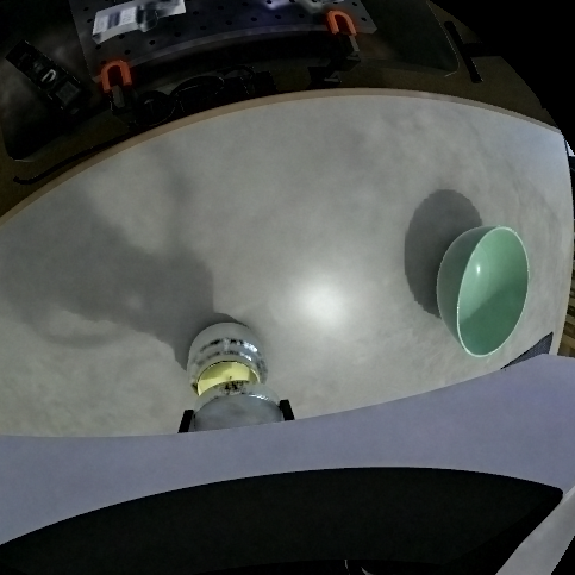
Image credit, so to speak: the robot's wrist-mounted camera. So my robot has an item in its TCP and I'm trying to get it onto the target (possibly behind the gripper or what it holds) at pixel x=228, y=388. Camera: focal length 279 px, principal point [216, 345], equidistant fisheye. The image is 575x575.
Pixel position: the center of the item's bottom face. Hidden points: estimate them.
[237, 410]

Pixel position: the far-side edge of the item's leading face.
[238, 434]

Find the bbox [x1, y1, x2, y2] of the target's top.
[196, 361, 259, 412]

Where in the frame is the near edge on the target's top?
[226, 360]

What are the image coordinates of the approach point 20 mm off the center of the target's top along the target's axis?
[229, 402]

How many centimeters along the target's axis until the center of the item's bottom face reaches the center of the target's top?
4.8 cm

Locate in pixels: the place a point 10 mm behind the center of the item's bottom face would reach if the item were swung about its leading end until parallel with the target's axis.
[238, 419]

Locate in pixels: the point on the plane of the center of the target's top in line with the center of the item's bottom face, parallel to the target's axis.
[234, 375]

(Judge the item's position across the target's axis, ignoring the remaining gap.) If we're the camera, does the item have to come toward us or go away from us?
away from us

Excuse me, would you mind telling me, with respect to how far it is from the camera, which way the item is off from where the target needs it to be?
Too near the camera

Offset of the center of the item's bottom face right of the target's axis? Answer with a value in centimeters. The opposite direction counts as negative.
0.6

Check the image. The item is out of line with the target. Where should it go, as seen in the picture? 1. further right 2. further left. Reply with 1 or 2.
2

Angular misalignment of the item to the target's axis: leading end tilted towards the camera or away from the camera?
towards

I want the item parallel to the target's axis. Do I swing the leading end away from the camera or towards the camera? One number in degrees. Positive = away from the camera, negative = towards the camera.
11
